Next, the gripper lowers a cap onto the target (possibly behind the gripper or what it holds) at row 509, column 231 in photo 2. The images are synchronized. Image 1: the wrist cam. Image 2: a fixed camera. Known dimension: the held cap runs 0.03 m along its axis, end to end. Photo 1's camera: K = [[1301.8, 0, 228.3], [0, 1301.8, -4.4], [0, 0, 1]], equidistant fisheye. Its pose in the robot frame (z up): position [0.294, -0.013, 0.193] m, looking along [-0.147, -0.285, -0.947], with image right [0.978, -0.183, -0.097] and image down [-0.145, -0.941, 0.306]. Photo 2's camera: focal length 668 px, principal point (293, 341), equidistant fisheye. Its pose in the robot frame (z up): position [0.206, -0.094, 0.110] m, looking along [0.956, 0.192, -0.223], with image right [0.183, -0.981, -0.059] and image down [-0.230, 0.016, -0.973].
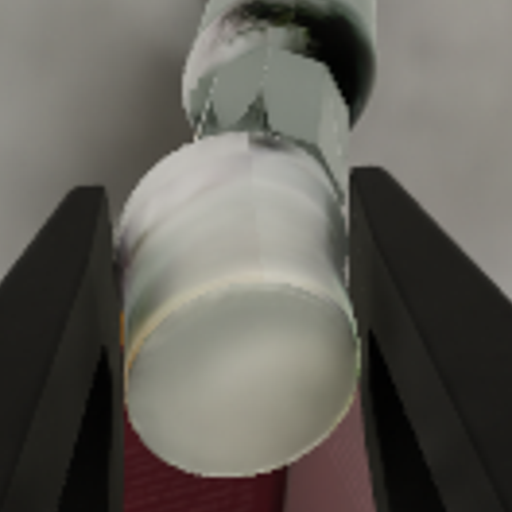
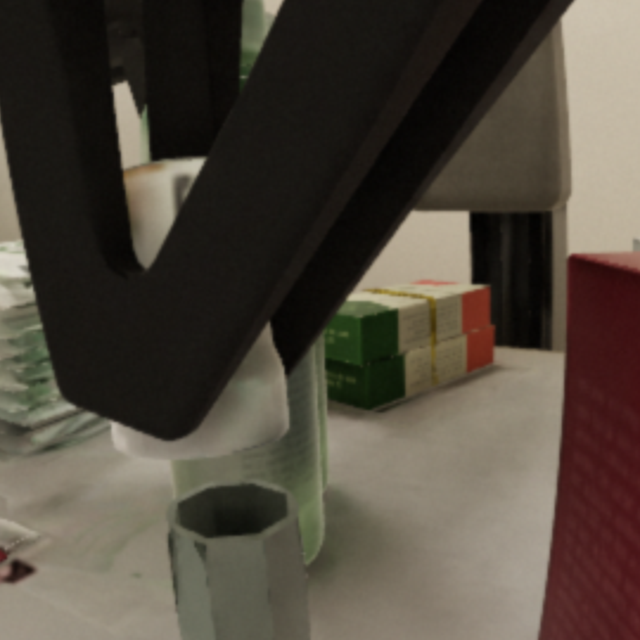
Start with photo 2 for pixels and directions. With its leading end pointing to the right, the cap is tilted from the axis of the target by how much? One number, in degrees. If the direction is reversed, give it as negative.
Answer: 1
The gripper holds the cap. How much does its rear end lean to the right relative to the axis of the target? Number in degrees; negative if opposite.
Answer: -1
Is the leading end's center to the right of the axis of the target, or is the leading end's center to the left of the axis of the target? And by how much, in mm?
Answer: Left, 2.6 mm
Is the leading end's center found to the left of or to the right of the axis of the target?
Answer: Left
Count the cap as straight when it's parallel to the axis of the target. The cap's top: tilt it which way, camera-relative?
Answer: Toward the camera.
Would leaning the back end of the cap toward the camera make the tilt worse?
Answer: No
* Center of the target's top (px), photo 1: (259, 201)
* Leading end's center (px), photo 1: (227, 232)
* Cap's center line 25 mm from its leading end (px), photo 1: (239, 356)
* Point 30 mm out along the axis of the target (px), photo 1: (232, 363)
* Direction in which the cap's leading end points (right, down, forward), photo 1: [-0.04, -0.22, 0.97]
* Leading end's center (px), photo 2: (201, 437)
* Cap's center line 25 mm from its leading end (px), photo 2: (179, 215)
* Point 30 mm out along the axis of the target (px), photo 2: (208, 257)
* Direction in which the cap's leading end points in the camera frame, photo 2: [0.09, 0.99, 0.06]
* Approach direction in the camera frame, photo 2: [0.06, 0.97, 0.22]
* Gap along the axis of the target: 10.0 mm
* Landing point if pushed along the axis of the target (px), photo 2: (210, 516)
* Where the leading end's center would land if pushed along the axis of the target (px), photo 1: (237, 186)
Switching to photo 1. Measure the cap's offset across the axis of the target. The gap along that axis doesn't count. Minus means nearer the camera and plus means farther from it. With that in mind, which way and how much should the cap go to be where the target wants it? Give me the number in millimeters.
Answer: +1.2 mm
